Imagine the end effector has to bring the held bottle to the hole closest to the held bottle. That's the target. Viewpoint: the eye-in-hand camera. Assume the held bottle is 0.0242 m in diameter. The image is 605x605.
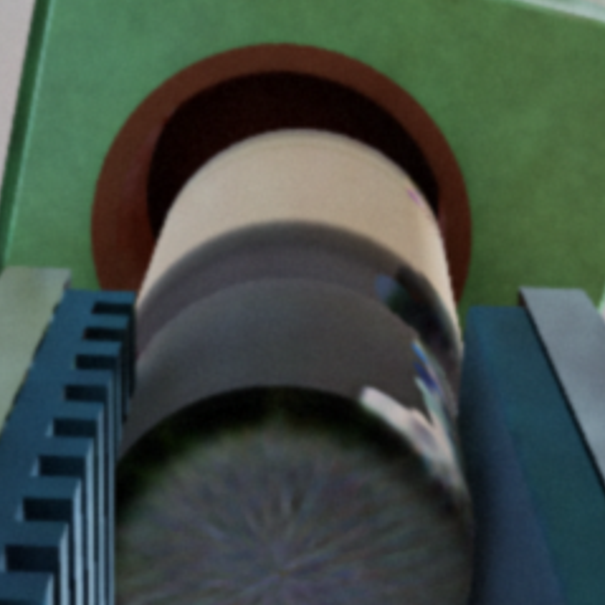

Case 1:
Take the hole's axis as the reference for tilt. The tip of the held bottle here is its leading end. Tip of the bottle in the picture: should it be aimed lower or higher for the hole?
lower
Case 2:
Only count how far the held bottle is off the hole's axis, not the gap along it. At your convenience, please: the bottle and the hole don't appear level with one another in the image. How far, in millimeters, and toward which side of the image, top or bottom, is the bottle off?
Toward the bottom, 1.9 mm
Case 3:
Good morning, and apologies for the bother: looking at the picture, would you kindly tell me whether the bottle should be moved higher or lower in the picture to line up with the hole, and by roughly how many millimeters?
Higher, by 1.9 mm
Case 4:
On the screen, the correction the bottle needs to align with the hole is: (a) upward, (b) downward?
(a) upward
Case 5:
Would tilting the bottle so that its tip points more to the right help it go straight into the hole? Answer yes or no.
yes
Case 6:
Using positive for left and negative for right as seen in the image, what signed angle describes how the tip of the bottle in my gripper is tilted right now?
2°
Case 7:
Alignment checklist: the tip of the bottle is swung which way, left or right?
left
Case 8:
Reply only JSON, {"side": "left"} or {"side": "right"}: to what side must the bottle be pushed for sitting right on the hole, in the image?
{"side": "left"}
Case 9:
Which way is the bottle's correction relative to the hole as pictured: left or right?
Left
